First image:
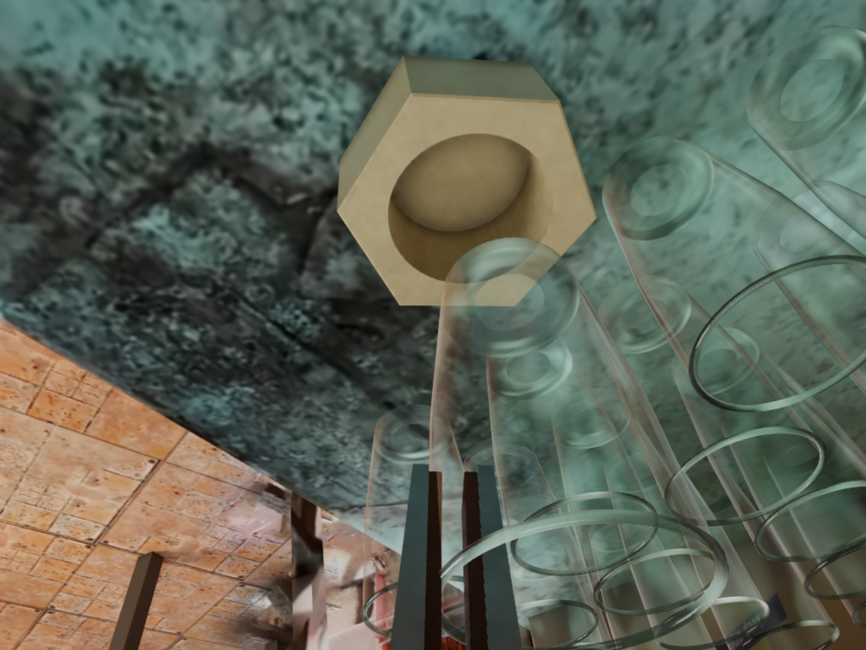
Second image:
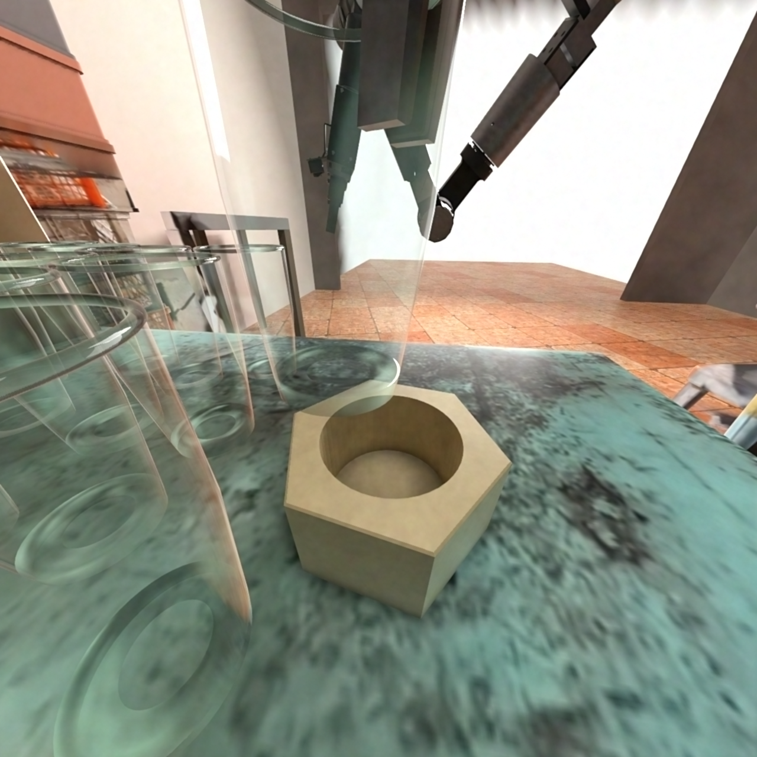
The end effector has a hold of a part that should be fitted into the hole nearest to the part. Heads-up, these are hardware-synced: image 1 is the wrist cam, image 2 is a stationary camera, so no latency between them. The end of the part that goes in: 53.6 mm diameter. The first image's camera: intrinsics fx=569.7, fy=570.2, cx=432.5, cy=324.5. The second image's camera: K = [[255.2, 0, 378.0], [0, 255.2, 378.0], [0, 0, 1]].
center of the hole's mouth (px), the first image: (471, 215)
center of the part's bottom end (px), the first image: (506, 293)
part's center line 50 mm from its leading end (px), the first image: (531, 398)
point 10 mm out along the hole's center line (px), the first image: (475, 229)
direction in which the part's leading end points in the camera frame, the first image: [-0.04, -0.63, 0.77]
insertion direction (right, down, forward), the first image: [-0.10, -0.63, 0.77]
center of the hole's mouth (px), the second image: (390, 434)
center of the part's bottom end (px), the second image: (339, 383)
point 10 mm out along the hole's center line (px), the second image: (391, 416)
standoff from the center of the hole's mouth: 21.9 mm
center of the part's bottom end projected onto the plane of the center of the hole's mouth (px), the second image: (342, 425)
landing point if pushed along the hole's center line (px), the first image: (495, 259)

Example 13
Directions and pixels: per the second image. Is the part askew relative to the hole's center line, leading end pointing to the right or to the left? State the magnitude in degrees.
left, 2 degrees

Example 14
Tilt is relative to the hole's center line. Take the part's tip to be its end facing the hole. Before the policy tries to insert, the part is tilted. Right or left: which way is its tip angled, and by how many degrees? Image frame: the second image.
Left, 2 degrees

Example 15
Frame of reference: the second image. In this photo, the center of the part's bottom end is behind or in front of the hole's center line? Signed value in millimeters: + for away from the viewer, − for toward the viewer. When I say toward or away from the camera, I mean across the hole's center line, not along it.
7.0

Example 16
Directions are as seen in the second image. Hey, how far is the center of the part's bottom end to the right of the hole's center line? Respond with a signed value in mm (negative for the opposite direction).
-20.4

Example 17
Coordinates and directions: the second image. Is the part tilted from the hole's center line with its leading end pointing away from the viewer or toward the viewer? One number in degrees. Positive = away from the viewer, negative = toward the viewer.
-2

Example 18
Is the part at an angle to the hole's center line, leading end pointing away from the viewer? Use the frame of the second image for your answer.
no

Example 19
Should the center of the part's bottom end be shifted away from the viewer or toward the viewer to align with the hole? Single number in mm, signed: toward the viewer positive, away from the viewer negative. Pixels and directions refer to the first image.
21.3

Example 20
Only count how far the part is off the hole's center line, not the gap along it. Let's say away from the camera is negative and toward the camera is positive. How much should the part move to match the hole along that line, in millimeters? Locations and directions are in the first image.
+21.3 mm

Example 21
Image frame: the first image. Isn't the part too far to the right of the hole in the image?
Yes

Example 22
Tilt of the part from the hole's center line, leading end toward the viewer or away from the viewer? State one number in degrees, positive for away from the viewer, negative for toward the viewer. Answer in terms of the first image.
1
